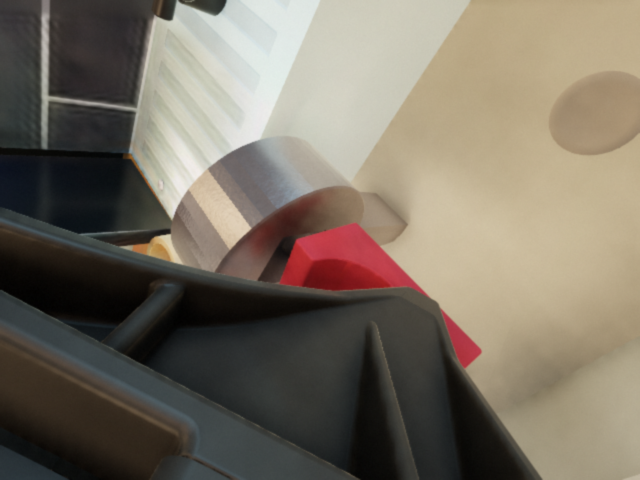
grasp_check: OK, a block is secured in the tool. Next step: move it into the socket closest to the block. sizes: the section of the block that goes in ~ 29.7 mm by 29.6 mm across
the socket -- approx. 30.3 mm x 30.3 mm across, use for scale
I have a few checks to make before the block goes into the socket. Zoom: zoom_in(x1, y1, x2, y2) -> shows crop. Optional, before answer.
zoom_in(190, 130, 380, 320)
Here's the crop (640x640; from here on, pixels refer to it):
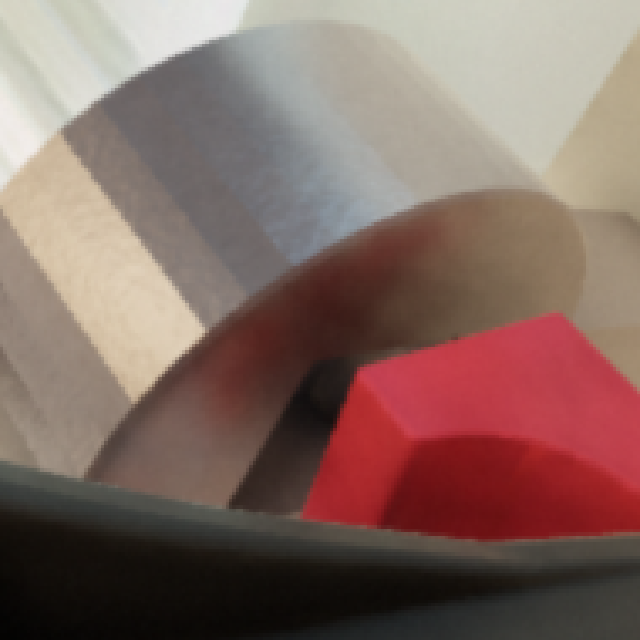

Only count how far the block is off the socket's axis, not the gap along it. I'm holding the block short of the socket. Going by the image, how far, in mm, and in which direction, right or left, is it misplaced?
7 mm, right

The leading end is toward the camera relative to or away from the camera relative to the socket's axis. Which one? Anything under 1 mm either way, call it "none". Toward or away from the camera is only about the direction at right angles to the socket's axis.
toward

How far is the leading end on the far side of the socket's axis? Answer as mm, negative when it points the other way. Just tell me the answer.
-9

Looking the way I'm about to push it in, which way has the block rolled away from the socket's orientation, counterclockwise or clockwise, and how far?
Counterclockwise, 11°.

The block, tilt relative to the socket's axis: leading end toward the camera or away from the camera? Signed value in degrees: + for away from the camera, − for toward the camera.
4

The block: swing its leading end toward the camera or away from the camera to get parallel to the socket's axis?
toward
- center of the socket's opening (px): x=351, y=433
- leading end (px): x=421, y=428
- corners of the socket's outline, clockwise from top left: x=313, y=361, x=488, y=333, x=379, y=488, x=206, y=539
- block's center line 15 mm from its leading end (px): x=501, y=526
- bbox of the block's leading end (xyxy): [283, 306, 560, 549]
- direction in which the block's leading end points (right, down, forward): [-0.58, -0.68, 0.45]
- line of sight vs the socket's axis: 67°
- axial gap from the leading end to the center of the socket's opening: 9 mm
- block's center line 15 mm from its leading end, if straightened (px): x=503, y=528
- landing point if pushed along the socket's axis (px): x=376, y=373
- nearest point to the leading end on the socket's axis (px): x=392, y=487
